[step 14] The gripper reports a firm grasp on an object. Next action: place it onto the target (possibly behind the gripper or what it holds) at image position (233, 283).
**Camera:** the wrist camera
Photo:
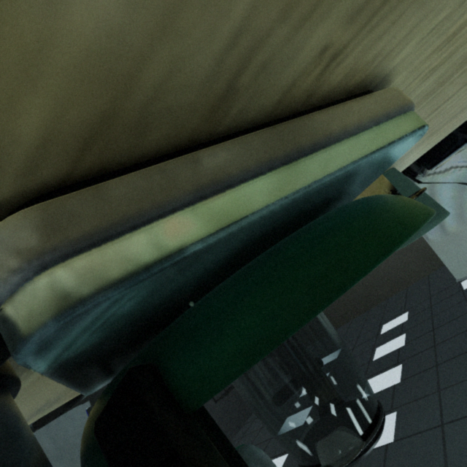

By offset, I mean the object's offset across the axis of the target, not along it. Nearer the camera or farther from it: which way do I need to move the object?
Nearer the camera.
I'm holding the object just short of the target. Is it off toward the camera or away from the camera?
It's off away from the camera.
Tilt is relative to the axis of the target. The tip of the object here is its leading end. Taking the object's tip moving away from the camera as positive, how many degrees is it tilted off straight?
3°
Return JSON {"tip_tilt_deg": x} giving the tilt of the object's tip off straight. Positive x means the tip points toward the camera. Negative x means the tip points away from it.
{"tip_tilt_deg": -3}
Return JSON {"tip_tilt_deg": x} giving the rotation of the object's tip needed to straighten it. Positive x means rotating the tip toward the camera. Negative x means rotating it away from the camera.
{"tip_tilt_deg": 3}
